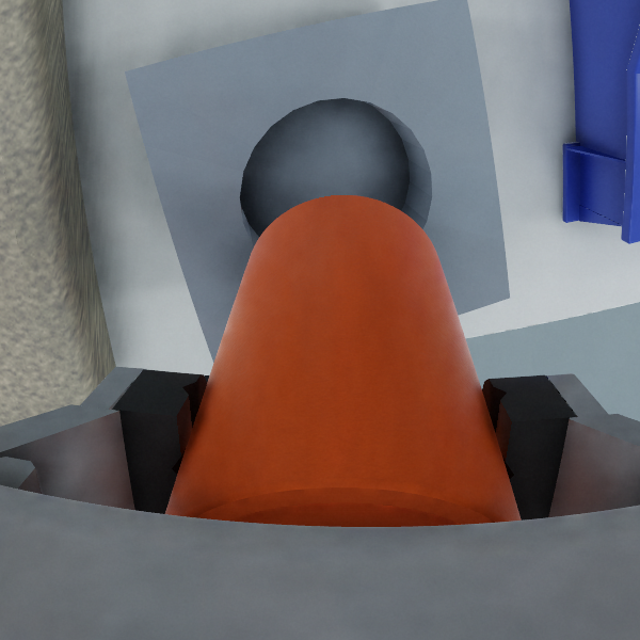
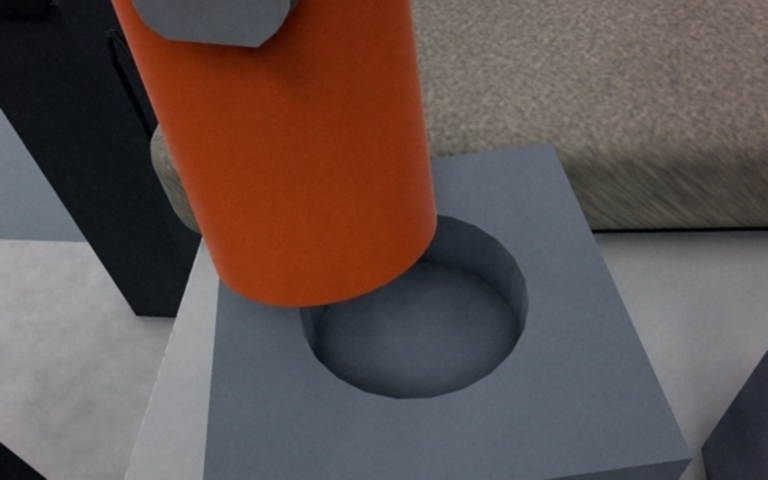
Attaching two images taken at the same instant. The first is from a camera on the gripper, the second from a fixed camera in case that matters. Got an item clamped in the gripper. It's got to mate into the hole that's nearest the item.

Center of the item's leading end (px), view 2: x=325, y=233
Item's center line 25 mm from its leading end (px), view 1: x=343, y=343
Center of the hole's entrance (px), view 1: x=339, y=197
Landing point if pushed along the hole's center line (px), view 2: x=337, y=284
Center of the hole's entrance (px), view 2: x=412, y=295
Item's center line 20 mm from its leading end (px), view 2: x=305, y=151
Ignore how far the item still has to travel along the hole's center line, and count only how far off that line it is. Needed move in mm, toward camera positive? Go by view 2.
7 mm
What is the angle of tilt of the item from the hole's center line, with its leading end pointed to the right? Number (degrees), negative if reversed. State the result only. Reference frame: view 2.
2
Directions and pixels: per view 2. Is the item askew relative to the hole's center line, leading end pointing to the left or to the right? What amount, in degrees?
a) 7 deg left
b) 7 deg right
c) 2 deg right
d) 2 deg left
c
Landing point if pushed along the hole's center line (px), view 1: x=330, y=261
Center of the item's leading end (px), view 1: x=344, y=286
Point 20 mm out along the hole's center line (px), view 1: x=356, y=218
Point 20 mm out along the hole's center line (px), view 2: x=407, y=237
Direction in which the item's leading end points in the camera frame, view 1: [0.02, -0.34, 0.94]
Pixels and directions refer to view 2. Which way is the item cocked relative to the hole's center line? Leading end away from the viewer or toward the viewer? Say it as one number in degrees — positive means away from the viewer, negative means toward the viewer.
-13
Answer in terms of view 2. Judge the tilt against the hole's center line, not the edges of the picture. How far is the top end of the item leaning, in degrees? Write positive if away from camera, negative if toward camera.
+13°
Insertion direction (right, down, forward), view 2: [0.09, 0.66, 0.74]
